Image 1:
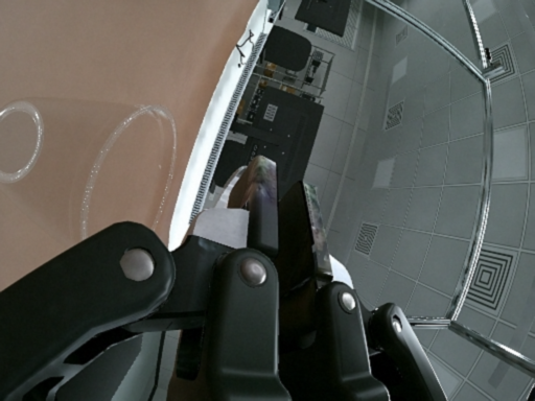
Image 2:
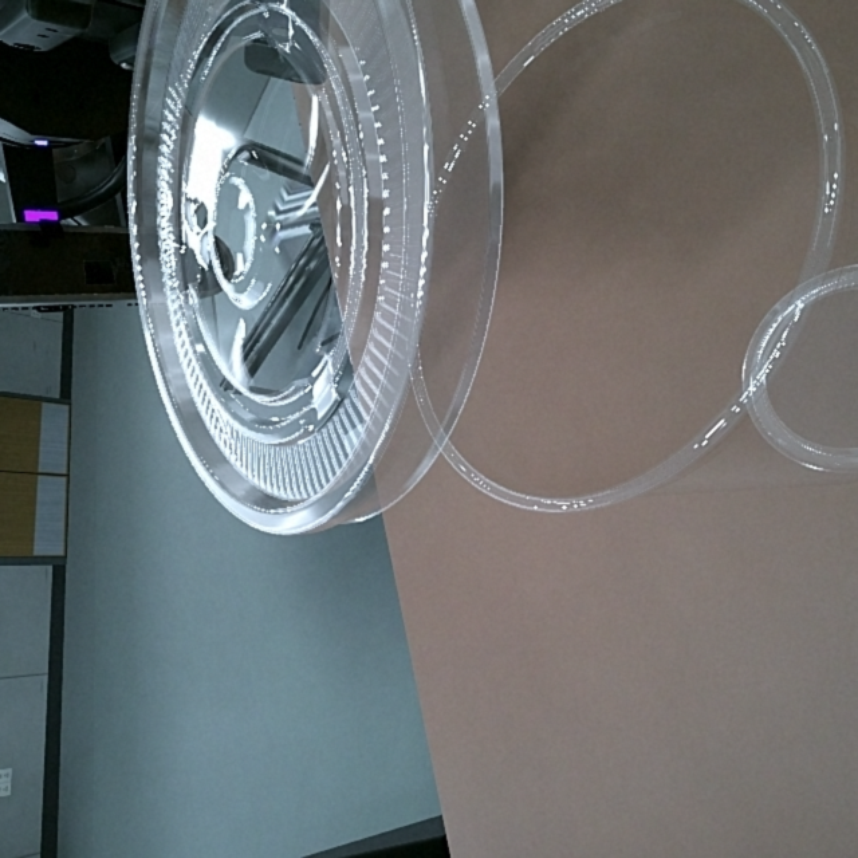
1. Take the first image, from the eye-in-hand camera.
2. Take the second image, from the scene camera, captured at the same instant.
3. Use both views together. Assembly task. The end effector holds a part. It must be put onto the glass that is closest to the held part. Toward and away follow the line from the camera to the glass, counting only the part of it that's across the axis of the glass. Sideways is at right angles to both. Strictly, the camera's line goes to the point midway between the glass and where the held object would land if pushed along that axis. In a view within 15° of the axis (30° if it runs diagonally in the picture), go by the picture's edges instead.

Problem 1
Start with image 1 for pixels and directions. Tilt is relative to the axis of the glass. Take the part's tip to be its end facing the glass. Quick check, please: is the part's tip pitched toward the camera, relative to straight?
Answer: Yes

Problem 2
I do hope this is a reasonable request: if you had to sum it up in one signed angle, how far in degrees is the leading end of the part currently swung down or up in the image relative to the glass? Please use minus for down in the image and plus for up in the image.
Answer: +2°

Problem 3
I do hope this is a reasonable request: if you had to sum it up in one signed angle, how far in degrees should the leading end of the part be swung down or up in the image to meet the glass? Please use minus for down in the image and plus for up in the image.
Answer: -2°

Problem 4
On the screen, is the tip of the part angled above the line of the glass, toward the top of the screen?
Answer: Yes

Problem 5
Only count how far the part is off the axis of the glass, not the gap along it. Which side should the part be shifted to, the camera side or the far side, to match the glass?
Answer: The far side, 1.3 mm.

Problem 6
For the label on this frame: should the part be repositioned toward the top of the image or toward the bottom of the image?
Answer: Top
